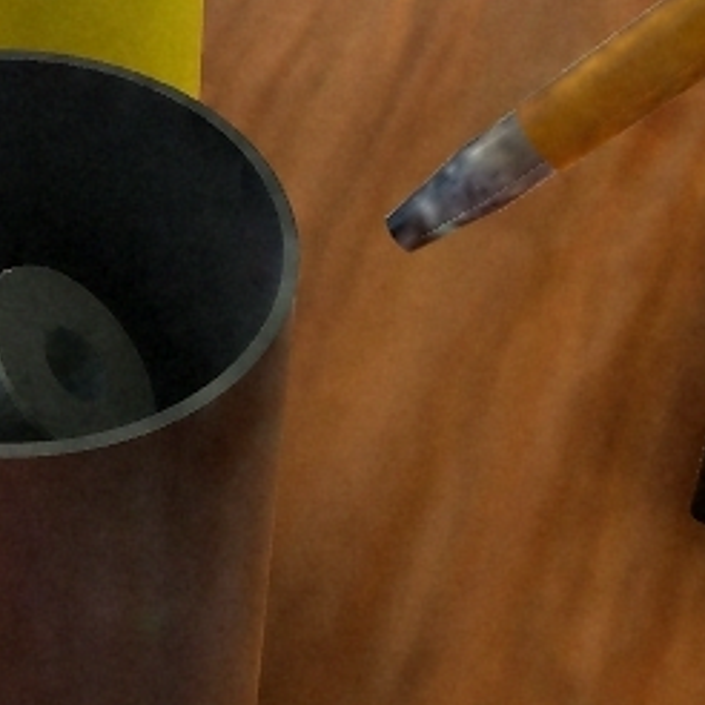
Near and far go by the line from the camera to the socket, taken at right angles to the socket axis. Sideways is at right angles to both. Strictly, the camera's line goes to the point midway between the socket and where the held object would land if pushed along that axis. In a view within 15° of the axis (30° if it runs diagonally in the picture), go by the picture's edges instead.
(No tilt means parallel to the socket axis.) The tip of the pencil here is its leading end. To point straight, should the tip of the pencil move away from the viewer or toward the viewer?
away
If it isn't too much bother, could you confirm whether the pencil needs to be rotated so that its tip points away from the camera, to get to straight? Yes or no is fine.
Yes
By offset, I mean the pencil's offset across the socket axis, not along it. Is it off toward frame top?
No
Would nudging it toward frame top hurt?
No
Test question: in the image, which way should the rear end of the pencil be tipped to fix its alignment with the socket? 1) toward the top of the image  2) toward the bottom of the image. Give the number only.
2
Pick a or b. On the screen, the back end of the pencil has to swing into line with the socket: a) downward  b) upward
a
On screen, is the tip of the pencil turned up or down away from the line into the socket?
down
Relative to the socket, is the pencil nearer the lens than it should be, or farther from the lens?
Nearer
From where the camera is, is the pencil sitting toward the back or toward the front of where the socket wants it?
front
